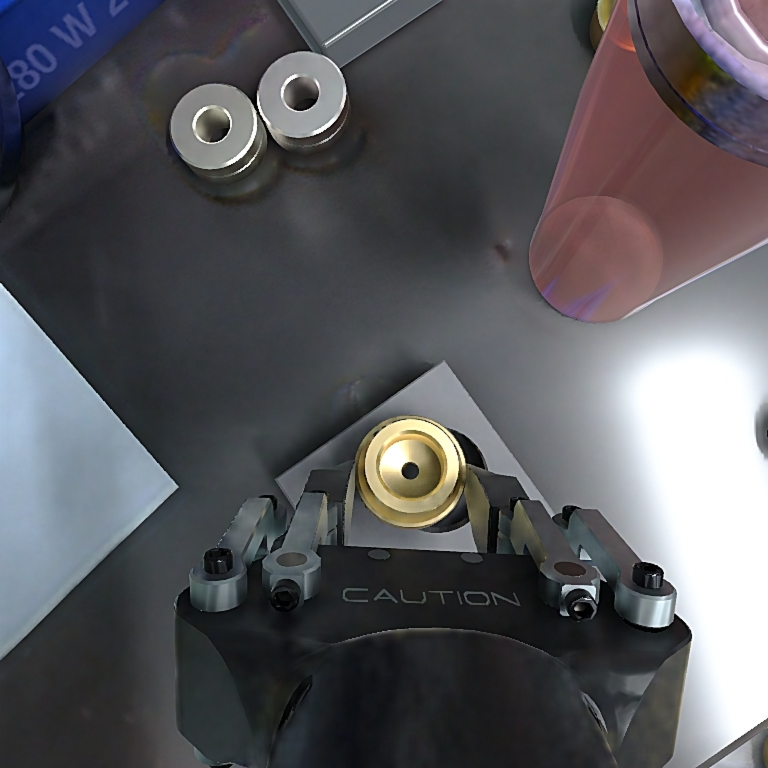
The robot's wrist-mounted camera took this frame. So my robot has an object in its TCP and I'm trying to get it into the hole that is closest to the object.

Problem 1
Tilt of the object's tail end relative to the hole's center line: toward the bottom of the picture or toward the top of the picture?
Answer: up
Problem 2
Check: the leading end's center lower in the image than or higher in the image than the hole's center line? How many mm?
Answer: higher, 2 mm
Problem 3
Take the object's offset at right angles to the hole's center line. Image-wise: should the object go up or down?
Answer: Down
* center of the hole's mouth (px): (435, 479)
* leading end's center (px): (408, 475)
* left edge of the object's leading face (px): (355, 474)
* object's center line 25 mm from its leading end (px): (411, 465)
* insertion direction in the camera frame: [0.08, 0.09, 0.99]
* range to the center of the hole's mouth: 24.4 cm
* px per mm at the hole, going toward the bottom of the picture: 2.6
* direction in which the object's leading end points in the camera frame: [0.00, 0.27, 0.96]
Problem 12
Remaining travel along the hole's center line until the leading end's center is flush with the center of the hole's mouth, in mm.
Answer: Can't tell exactly from nearly end-on: roughly 6 to 31 mm. A side view would settle it.
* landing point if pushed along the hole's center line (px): (409, 474)
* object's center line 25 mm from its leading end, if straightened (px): (405, 480)
